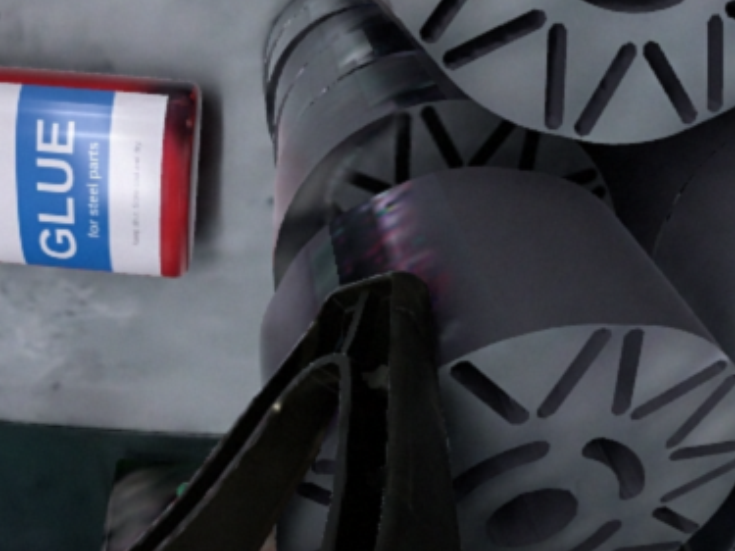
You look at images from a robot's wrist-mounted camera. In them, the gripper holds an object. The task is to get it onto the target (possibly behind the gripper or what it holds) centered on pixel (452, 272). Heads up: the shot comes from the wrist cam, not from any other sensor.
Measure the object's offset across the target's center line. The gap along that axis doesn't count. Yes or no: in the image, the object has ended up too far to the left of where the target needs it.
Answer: Yes
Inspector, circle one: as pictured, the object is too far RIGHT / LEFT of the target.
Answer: Left
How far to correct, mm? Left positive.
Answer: -3.9 mm
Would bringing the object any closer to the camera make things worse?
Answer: No
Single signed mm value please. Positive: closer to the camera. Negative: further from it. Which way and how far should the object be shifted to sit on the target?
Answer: 2.3
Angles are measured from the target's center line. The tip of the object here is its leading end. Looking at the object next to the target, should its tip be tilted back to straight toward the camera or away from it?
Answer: Its tip should be tilted back away from the camera.
